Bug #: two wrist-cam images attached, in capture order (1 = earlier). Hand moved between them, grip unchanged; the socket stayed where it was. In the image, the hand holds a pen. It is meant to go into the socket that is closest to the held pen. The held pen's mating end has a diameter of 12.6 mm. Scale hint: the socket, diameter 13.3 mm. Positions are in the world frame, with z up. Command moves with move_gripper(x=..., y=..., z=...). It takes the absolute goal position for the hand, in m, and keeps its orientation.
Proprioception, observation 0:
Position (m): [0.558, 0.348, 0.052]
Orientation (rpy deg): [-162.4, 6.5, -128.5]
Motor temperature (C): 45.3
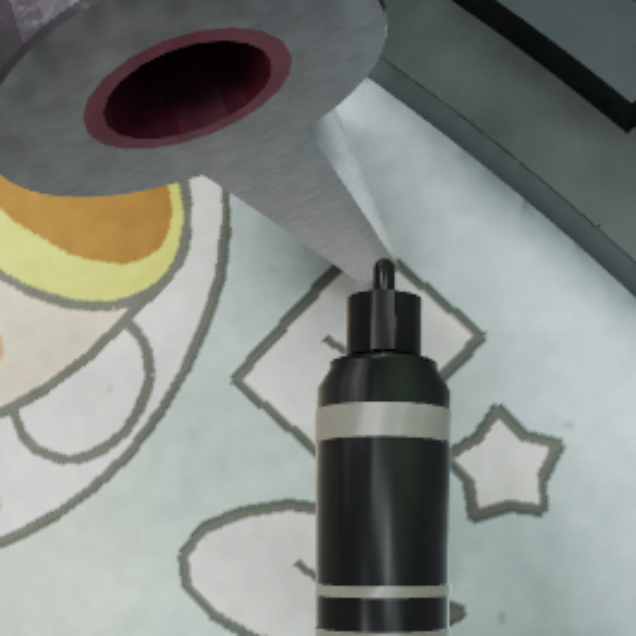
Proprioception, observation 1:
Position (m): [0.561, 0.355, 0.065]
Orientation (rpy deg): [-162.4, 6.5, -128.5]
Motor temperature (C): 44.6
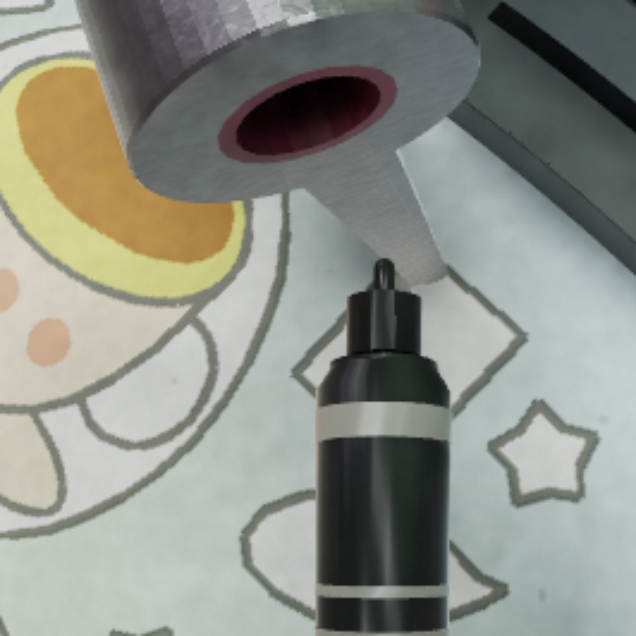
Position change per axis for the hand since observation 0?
[0.003, 0.007, 0.013]

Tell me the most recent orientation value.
[-162.4, 6.5, -128.5]
